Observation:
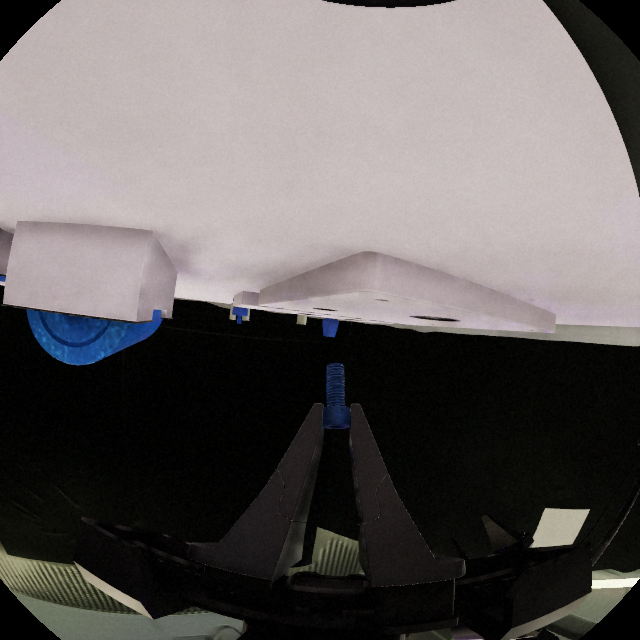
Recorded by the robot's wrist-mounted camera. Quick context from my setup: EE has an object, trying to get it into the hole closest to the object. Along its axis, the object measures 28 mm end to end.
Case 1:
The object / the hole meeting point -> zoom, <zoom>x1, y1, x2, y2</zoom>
<zoom>250, 290, 450, 490</zoom>
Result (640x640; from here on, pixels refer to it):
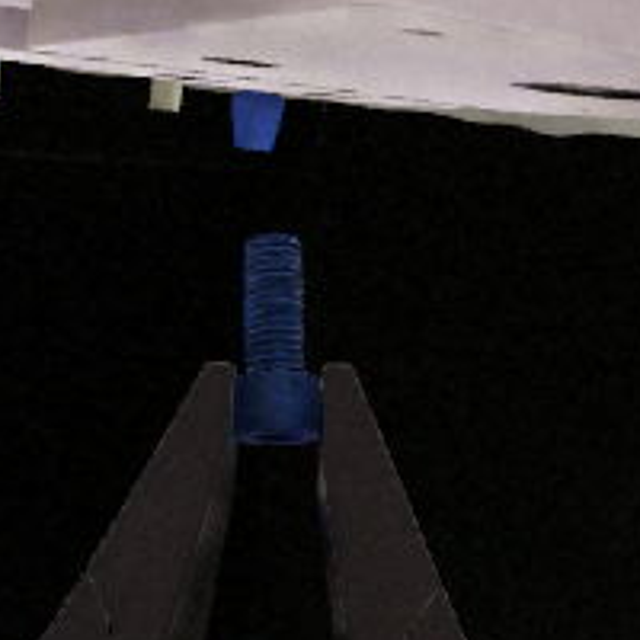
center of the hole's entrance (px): [241, 63]
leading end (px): [273, 243]
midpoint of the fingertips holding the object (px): [287, 371]
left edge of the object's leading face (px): [244, 243]
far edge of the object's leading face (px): [273, 253]
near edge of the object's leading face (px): [273, 232]
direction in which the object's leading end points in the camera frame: [0.00, -0.86, 0.51]
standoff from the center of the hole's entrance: 25.2 mm
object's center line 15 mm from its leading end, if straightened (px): [261, 344]
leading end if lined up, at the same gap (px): [222, 237]
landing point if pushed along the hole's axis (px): [292, 68]
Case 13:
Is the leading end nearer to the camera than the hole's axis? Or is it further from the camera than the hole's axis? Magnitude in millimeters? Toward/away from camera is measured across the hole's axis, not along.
Can't tell exactly from this view: somewhere between 19.0 mm nearer and 9.0 mm further. I'd look again from closer, or from another side.
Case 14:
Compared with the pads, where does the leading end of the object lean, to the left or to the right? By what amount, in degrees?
3° left
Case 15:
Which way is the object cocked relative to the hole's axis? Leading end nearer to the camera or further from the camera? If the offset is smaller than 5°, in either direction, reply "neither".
further
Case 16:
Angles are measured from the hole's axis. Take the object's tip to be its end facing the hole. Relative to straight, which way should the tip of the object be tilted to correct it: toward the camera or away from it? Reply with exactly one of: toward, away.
toward
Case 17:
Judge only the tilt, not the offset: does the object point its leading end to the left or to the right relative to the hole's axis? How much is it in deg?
6° left
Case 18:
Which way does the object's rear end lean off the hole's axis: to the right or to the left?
right
